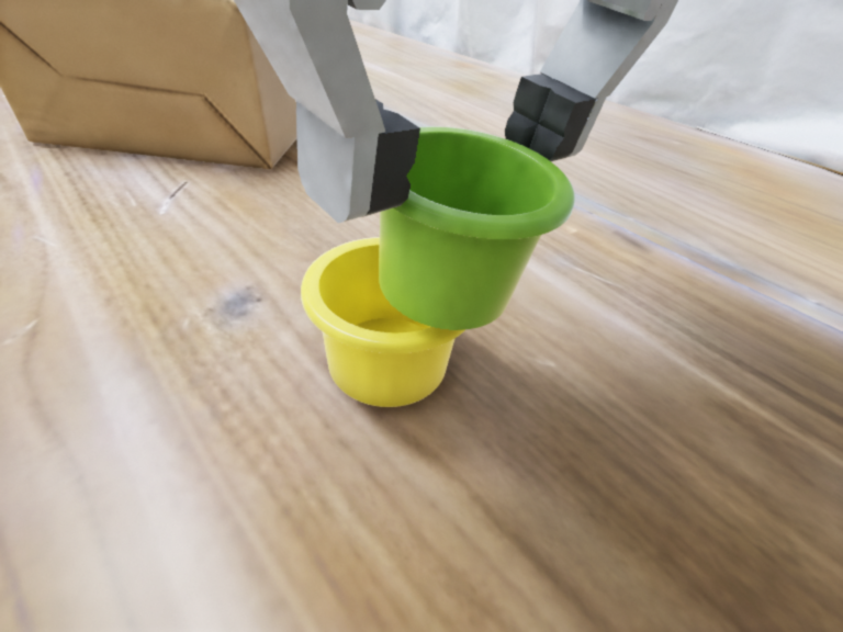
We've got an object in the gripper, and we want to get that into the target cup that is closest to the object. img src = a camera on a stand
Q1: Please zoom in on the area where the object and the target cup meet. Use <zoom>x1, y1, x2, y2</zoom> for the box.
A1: <zoom>290, 70, 730, 510</zoom>
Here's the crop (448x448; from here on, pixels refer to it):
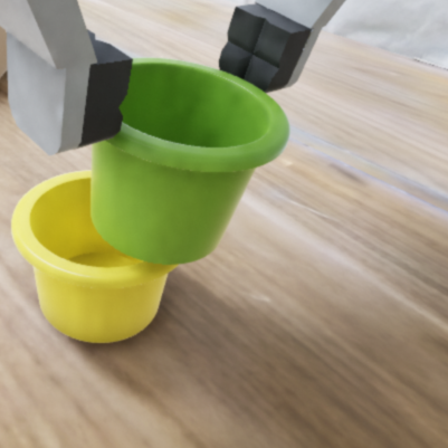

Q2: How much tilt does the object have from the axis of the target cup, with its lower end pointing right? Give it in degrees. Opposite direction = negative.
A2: -3

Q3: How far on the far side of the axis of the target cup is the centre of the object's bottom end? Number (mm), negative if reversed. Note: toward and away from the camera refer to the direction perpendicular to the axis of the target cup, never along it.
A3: -3

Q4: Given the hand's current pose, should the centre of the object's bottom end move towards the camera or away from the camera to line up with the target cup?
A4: Away

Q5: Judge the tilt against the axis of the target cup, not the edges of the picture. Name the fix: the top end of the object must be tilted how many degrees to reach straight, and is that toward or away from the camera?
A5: 3 degrees away from the camera

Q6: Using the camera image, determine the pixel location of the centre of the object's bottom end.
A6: [157, 217]

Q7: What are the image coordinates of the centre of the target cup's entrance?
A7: [104, 215]

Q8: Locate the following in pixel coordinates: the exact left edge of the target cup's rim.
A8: [31, 207]

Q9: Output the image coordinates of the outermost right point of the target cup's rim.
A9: [177, 223]

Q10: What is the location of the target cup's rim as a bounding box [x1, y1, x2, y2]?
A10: [29, 176, 176, 266]

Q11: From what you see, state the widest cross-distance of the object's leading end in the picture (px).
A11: 134

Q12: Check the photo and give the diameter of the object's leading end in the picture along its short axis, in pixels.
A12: 85

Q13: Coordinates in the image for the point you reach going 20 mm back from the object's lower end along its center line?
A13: [171, 158]

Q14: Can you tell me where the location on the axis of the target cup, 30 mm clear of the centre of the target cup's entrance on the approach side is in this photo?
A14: [109, 123]

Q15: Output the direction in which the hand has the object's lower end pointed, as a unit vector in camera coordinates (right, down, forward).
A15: [-0.14, 0.71, 0.69]

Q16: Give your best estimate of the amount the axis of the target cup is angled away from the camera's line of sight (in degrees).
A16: 53

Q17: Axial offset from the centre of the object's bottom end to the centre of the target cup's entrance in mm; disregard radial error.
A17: 4 mm

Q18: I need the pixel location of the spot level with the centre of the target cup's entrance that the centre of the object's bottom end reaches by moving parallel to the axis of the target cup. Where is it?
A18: [155, 228]

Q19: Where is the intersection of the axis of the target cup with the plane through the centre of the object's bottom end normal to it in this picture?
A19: [104, 204]

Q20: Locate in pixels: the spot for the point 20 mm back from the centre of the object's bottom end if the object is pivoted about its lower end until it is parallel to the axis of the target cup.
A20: [166, 156]
